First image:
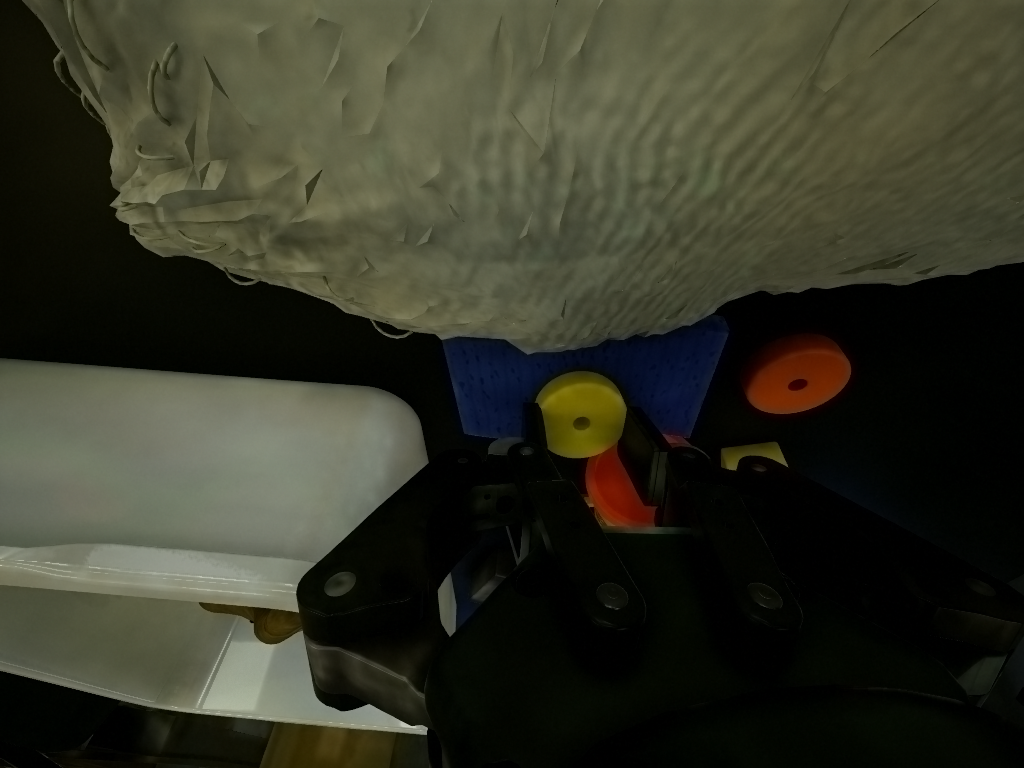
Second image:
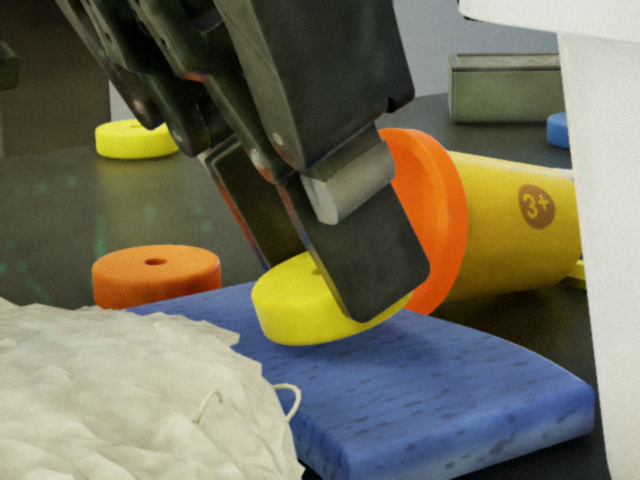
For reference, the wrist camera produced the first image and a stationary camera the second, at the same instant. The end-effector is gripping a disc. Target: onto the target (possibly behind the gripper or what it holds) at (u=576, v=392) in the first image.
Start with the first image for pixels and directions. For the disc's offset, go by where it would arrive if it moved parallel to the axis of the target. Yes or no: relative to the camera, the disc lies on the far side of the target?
Yes
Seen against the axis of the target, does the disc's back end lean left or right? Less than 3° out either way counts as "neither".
right
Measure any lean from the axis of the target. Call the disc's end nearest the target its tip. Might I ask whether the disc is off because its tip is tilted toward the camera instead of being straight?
No
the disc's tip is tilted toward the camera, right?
no
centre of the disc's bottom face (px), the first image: (577, 408)
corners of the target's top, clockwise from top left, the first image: (432, 336), (733, 323), (696, 439), (466, 441)
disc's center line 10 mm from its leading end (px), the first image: (581, 422)
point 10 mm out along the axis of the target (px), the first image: (577, 410)
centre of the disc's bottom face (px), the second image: (338, 310)
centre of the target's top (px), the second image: (333, 342)
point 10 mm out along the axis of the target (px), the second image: (333, 301)
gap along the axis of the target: 7 mm
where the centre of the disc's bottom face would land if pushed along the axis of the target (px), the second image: (339, 340)
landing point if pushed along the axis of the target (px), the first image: (576, 395)
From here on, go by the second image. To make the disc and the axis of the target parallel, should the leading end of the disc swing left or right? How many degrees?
left, 16°
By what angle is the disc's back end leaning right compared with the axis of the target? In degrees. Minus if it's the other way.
-16
